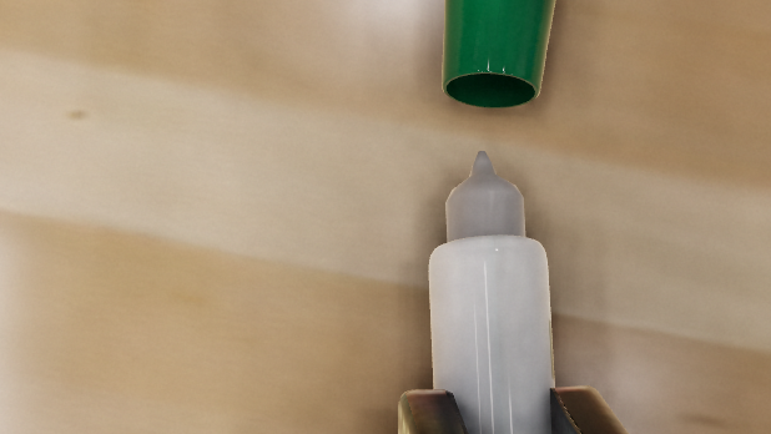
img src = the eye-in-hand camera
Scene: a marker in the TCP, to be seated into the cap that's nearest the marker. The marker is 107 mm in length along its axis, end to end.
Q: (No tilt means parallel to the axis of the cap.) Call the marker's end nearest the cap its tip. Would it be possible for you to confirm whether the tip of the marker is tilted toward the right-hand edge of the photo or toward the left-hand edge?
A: It is tilted toward the left-hand edge.
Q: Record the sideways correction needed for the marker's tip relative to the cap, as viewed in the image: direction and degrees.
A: Right, 8°
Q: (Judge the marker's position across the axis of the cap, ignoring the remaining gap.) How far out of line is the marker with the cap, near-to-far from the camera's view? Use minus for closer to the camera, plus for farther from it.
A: -2 mm
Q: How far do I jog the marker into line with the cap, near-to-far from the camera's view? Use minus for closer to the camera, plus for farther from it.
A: +2 mm
